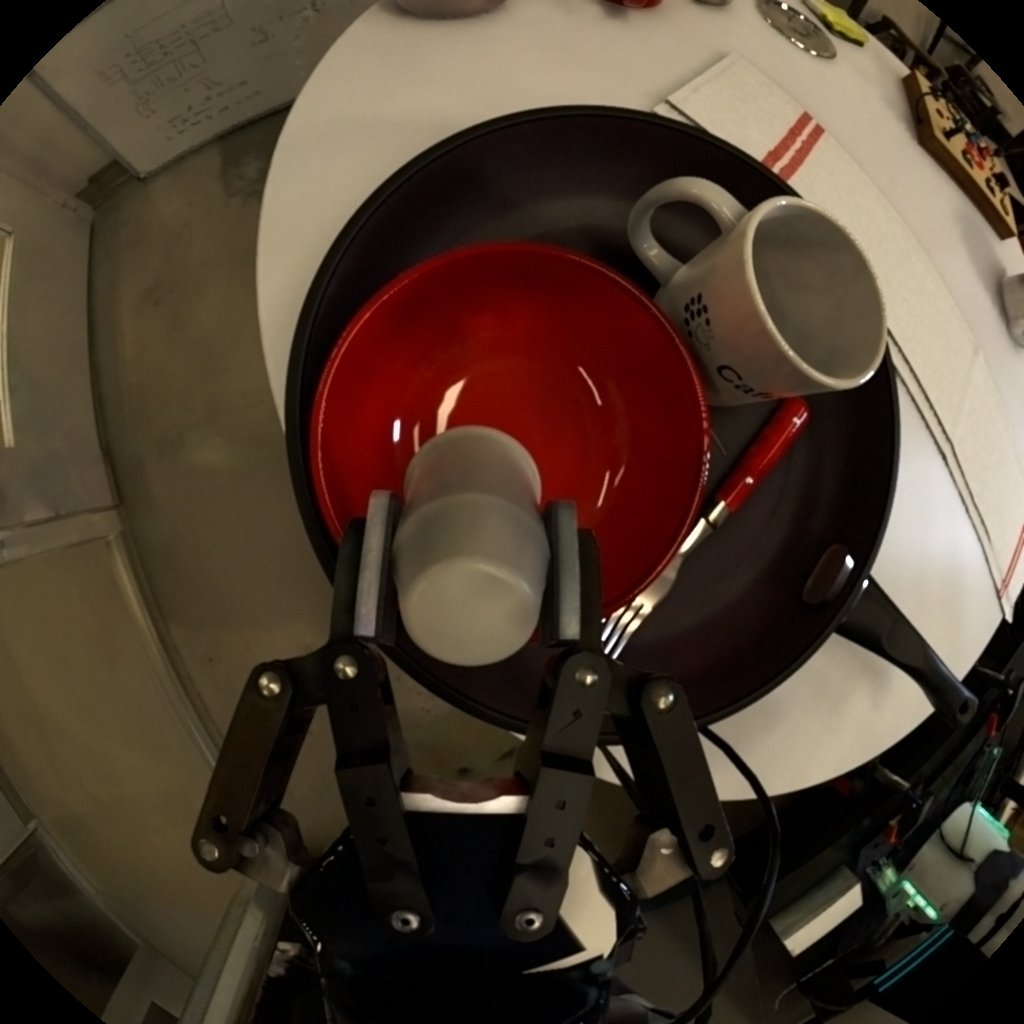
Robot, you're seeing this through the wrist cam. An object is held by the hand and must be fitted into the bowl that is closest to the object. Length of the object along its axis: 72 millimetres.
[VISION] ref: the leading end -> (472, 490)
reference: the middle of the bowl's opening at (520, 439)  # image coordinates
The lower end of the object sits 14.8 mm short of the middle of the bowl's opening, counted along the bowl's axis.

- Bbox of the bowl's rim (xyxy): [321, 251, 702, 633]
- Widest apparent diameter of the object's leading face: 133 px
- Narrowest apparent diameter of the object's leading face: 124 px
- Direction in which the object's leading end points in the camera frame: [-0.07, -0.41, 0.91]
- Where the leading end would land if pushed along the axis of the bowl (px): (472, 487)
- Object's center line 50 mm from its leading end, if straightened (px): (473, 506)
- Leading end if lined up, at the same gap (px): (525, 438)

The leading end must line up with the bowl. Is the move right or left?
Right

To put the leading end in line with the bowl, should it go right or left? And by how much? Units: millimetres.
Right, 18.1 mm

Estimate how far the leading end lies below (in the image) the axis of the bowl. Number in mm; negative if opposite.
17.8

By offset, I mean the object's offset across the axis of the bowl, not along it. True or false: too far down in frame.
True

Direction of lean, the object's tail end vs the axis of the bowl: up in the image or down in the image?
Down

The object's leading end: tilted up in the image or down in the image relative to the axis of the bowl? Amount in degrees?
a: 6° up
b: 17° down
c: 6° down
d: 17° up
d
